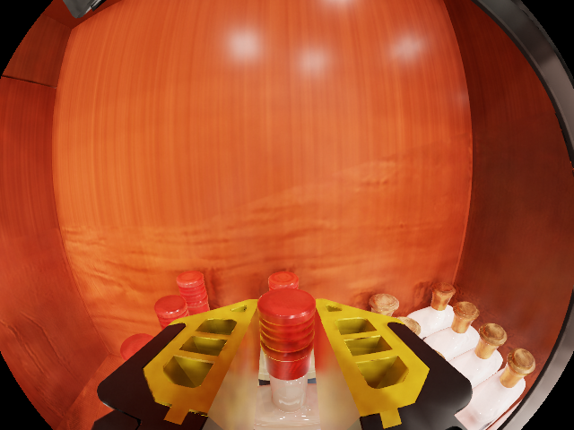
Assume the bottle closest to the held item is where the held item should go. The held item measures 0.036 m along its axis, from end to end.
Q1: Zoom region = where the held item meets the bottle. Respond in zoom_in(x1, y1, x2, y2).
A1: zoom_in(210, 270, 340, 400)
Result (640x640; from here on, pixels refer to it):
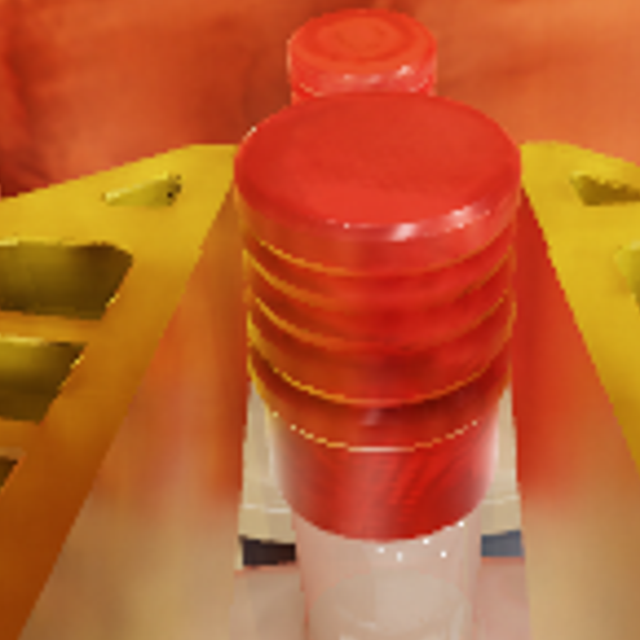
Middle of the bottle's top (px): (385, 477)
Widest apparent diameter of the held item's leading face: 224 px
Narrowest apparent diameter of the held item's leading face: 152 px
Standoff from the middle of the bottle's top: 1.5 mm
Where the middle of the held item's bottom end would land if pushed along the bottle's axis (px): (383, 474)
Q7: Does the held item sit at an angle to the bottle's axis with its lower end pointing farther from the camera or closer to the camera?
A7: Closer
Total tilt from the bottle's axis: 4°
